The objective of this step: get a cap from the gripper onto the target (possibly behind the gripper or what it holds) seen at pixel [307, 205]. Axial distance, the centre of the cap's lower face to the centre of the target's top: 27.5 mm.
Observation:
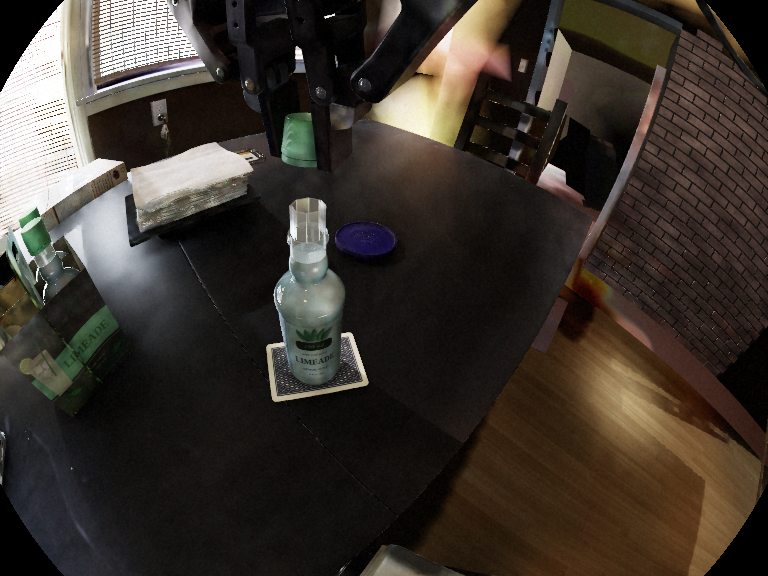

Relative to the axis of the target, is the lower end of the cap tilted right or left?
Left
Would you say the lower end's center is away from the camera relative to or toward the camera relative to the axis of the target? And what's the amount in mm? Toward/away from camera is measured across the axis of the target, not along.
Toward, 0.9 mm
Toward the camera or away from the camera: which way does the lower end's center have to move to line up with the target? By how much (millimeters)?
Away, 0.9 mm
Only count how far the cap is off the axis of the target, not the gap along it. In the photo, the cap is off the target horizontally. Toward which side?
The left side
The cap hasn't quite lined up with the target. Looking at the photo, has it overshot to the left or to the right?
It has overshot to the left.
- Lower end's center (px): (305, 159)
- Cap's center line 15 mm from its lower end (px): (309, 131)
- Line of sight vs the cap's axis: 72°
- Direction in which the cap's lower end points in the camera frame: [-0.21, 0.73, 0.65]
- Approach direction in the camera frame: [-0.14, 0.73, 0.67]
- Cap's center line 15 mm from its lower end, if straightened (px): (306, 131)
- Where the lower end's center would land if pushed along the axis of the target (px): (305, 206)
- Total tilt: 5°
